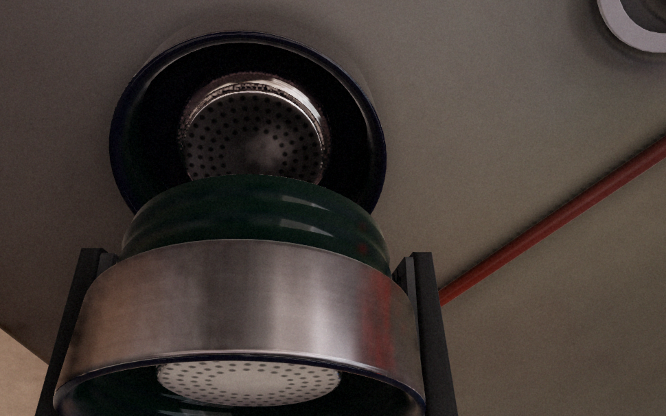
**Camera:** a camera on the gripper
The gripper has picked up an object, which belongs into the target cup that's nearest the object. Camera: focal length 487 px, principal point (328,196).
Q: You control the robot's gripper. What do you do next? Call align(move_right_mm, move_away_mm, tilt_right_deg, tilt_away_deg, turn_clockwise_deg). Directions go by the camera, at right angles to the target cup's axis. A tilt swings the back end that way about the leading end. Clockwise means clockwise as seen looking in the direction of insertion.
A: align(-4.8, -13.2, -2, -19, 0)
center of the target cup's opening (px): (251,170)
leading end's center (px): (260,253)
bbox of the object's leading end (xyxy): [129, 172, 384, 307]
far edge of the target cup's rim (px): (239,268)
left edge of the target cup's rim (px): (115,152)
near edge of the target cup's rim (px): (266,41)
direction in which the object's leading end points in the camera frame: [-0.02, -0.79, 0.61]
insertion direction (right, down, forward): [-0.05, -0.55, 0.84]
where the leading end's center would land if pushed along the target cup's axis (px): (264,215)
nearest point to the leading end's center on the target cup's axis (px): (245,205)
